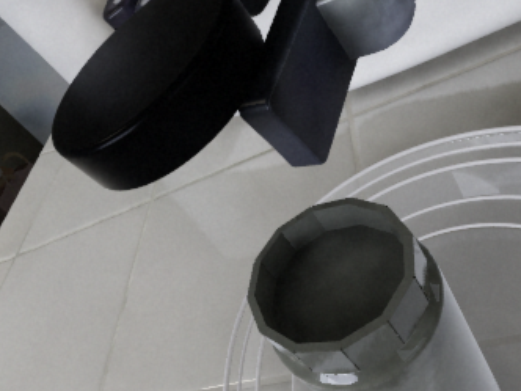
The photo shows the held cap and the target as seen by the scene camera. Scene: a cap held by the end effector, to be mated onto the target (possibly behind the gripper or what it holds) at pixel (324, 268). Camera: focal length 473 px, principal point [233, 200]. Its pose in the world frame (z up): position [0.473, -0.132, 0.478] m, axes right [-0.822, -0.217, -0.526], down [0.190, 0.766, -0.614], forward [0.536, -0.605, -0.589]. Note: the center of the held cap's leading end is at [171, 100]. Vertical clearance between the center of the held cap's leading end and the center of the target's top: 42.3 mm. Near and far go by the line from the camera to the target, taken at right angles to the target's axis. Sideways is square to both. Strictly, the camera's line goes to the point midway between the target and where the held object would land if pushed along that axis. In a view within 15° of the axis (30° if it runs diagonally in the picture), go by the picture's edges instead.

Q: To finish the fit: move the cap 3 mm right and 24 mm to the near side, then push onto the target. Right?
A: No. Tilt the cap's upper end 4° right and 3° to the far side, pivoting on its leading end. Then make that move, and guide it straight on.
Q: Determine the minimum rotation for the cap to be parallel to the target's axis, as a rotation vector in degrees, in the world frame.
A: [5, -2, 0]
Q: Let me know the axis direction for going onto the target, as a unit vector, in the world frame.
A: [0.00, 0.00, -1.00]
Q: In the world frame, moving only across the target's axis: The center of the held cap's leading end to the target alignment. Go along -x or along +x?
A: -x
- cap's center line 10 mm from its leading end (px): [138, 66]
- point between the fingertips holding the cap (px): [191, 159]
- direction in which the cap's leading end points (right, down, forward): [0.57, 0.54, 0.62]
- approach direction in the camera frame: [0.53, 0.61, 0.59]
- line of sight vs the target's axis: 41°
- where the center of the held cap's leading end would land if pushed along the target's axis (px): [270, 221]
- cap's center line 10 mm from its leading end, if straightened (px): [140, 62]
